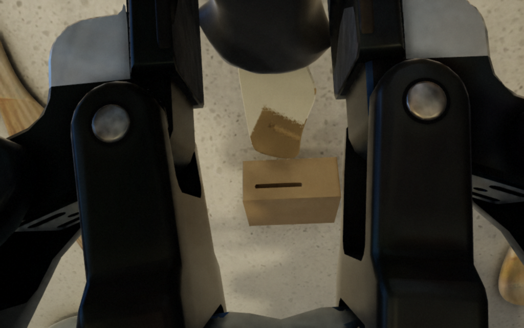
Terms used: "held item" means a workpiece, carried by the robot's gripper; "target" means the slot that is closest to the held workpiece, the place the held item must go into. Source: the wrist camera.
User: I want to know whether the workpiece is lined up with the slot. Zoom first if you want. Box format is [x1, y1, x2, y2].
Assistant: [150, 0, 380, 230]
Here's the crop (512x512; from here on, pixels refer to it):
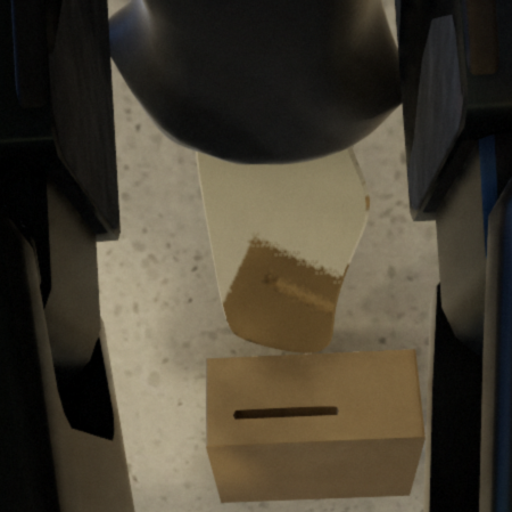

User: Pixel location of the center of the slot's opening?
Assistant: (285, 412)

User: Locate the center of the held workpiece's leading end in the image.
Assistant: (279, 348)

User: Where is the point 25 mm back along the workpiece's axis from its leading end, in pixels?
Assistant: (277, 326)

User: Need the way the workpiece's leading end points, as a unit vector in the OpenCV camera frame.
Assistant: [0.05, 0.20, 0.98]

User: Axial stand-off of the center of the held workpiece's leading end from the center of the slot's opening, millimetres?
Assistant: 6 mm

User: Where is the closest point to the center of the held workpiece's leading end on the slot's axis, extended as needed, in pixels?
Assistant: (285, 403)

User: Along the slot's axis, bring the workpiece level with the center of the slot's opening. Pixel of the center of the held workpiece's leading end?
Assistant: (280, 358)

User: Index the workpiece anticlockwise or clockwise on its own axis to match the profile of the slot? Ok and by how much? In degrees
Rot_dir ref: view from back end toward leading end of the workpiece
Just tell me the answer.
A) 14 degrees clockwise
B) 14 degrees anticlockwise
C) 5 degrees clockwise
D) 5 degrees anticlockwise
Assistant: B

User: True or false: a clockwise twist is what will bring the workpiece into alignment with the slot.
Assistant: False

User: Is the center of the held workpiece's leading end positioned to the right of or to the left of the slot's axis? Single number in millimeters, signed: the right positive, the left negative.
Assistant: 0

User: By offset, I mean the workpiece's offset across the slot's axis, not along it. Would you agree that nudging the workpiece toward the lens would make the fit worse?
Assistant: No

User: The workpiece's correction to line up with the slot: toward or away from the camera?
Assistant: Toward

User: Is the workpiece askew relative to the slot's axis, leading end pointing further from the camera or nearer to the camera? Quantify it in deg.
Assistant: further, 15 degrees

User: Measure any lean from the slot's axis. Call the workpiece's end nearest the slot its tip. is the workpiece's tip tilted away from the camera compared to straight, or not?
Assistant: yes
